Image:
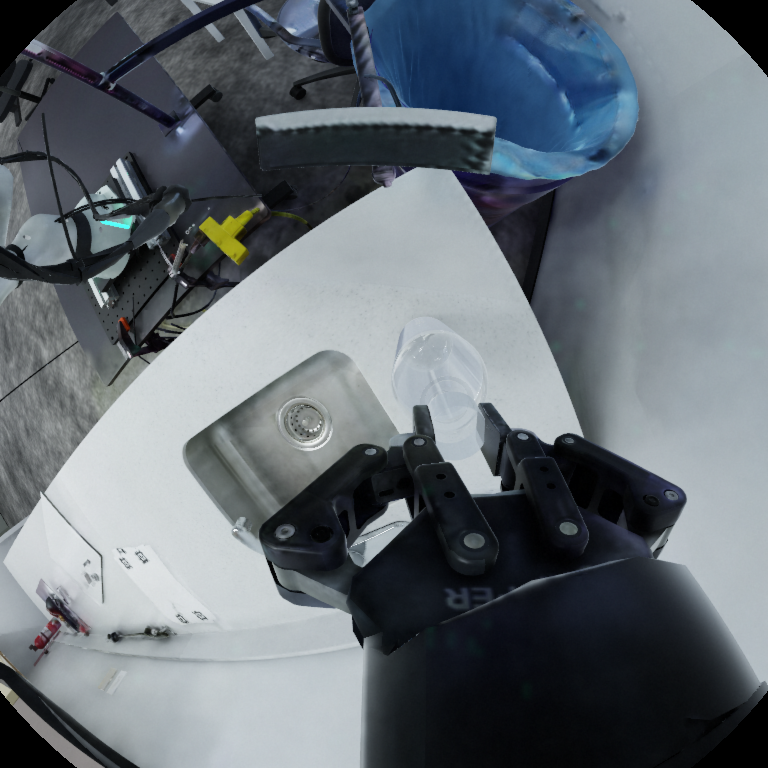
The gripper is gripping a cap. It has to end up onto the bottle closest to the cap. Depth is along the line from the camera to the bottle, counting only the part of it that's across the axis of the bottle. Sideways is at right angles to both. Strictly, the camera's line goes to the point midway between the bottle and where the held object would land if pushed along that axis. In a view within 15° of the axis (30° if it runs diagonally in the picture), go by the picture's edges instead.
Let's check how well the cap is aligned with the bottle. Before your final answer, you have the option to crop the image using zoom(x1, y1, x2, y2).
zoom(390, 360, 500, 470)
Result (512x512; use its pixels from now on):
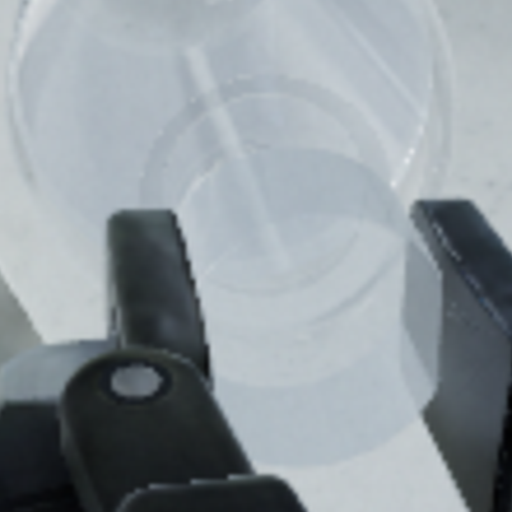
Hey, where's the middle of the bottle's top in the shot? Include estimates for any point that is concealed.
(267, 203)
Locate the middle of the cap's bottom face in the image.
(286, 271)
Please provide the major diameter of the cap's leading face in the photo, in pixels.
267
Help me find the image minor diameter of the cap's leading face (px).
234
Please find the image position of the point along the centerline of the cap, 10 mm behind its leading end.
(301, 313)
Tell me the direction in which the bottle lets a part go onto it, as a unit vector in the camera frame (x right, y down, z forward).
[0.07, -0.25, 0.96]
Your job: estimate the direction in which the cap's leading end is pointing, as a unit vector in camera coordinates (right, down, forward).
[0.02, -0.35, 0.94]
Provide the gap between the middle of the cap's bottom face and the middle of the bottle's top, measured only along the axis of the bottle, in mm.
28.6
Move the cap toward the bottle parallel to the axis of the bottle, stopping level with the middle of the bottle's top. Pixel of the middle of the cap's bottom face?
(259, 192)
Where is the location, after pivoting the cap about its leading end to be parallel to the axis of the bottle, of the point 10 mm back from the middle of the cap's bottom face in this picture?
(298, 304)
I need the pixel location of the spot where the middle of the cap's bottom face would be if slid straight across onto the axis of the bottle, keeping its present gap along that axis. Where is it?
(296, 283)
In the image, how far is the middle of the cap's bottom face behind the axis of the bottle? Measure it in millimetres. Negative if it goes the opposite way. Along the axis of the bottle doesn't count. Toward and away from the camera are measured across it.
-1.8
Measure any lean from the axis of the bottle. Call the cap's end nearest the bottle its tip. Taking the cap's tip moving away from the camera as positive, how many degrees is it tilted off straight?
-6°
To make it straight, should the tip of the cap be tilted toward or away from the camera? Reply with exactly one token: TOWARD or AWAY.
AWAY
